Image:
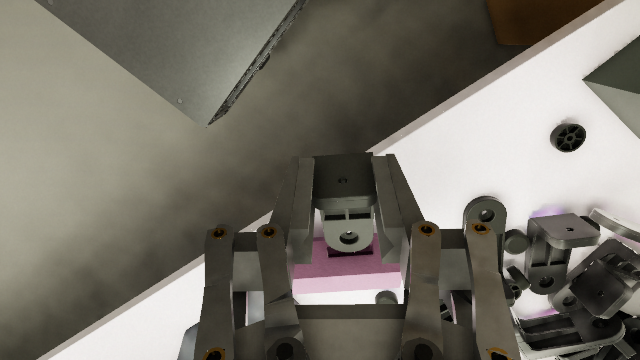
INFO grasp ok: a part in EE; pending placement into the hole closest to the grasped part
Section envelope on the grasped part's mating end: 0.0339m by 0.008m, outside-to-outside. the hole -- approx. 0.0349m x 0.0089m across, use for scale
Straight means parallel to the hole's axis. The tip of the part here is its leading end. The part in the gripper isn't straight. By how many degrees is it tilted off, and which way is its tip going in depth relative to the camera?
13.9°, tip toward the camera
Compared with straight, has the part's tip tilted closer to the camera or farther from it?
Closer to the camera.
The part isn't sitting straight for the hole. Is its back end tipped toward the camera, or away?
Away
